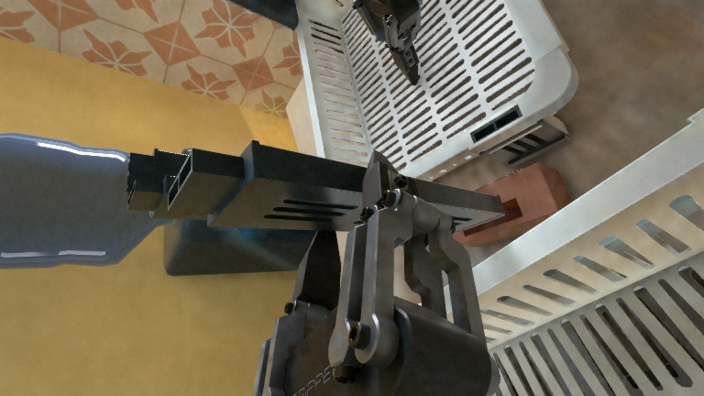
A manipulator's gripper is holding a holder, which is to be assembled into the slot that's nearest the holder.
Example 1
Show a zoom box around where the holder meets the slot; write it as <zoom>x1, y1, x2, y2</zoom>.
<zoom>340, 80, 630, 370</zoom>
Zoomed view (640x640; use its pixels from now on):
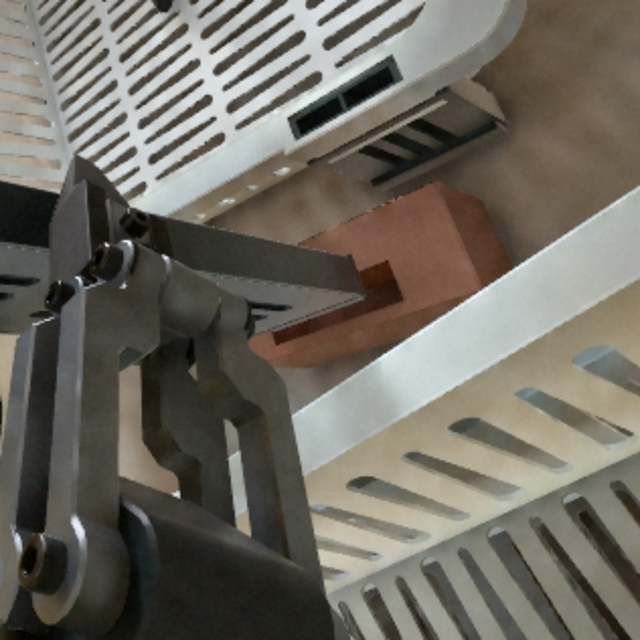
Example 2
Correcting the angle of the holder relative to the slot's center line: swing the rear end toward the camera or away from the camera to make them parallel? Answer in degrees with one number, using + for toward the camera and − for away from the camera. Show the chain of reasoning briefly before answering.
Leading end at (314, 305)
50 mm back along its center line: (239, 296)
If it were straight, that would be at (238, 295)
The difference has a component of 1.9 px toward the camera
At about 2.55 px/mm, that's 1.9 / 2.55 = 0.7 mm
Its rear end leans asin(0.7 / 50) = 1° that way, so its leading end points away from the camera
Answer: -1
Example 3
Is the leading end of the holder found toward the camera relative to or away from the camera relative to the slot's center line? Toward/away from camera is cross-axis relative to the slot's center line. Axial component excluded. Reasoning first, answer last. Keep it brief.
Leading end at (314, 305), slot at (328, 305)
Gap along the axis ≈ 16.6 mm
Pushed straight in, it lands at (335, 307)
Its miss has a component of 7.0 px toward the camera
Scale that way ≈ 2.42 px/mm
Offset = 7.0 / 2.42 = 2.9 mm
Answer: Toward
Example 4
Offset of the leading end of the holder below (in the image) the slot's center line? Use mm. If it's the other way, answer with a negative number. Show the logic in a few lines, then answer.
Leading end at (314, 305), slot at (328, 305)
Gap along the axis ≈ 16.6 mm
Pushed straight in, it lands at (335, 307)
Its miss has a component of 1.6 px down in the image
Scale that way ≈ 2.48 px/mm
Offset = 1.6 / 2.48 = 0.6 mm
Answer: +0.6
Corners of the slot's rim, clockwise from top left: (264, 309), (388, 259), (404, 300), (275, 345)
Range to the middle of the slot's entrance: 30.5 cm
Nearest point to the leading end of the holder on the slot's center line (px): (307, 302)
